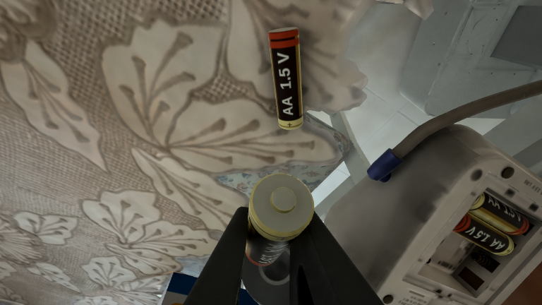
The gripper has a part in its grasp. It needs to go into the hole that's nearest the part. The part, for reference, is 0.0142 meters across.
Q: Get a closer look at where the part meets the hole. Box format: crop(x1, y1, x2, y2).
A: crop(170, 155, 320, 305)
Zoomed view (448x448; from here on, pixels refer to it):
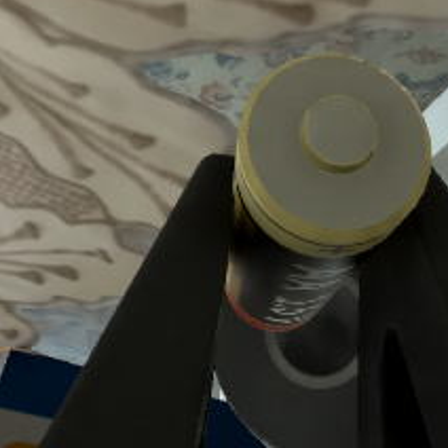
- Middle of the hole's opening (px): (319, 324)
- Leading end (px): (276, 273)
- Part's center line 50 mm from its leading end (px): (341, 129)
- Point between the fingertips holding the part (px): (303, 190)
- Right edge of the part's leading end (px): (329, 274)
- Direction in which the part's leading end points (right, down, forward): [-0.12, 0.56, 0.82]
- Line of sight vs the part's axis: 12°
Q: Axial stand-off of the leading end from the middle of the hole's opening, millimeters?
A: Can't tell exactly from nearly end-on: about 22 to 35 mm. A side view would settle it.
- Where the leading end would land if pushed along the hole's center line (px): (286, 321)
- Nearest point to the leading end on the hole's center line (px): (317, 276)
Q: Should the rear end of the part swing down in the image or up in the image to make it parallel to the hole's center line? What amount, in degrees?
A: Up, 4°
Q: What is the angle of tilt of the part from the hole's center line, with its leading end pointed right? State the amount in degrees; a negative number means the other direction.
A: -9
